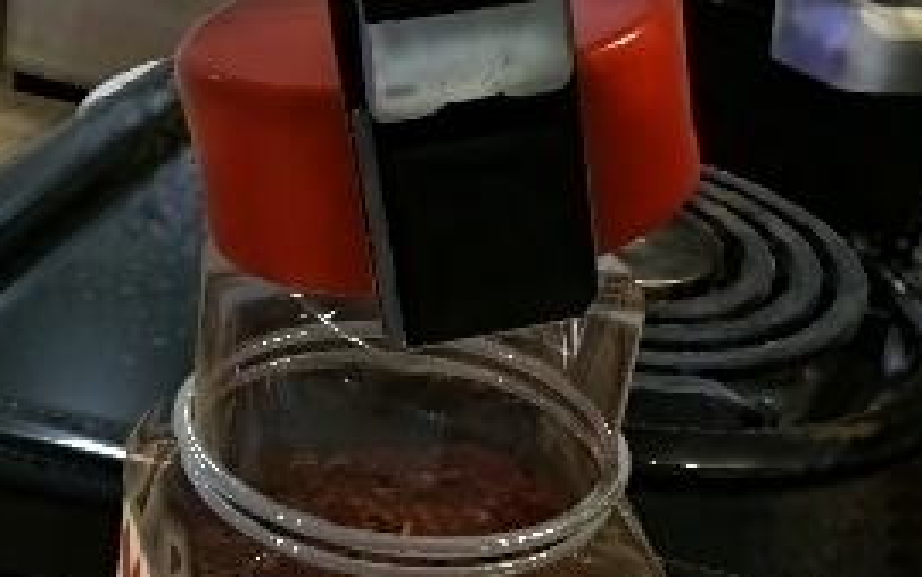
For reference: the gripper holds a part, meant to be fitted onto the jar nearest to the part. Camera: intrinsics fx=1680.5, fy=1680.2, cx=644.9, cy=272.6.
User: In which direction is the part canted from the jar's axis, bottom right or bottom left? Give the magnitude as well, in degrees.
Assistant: right, 16.0 degrees
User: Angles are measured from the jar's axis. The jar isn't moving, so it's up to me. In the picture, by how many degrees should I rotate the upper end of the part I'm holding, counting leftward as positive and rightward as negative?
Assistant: -16.0°
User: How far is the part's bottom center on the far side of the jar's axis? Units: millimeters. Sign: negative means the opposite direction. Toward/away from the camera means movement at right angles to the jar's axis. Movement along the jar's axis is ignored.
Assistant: +3.6
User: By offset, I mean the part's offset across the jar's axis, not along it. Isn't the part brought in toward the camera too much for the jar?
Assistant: No
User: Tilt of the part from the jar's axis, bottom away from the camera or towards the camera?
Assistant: away
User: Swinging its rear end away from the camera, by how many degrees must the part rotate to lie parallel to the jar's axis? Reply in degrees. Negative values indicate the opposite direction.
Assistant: +2.8
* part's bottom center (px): x=456, y=191
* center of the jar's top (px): x=429, y=266
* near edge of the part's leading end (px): x=443, y=304
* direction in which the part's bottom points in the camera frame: [0.09, 0.89, 0.44]
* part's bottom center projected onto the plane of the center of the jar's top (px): x=446, y=256
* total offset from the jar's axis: 4.0 mm
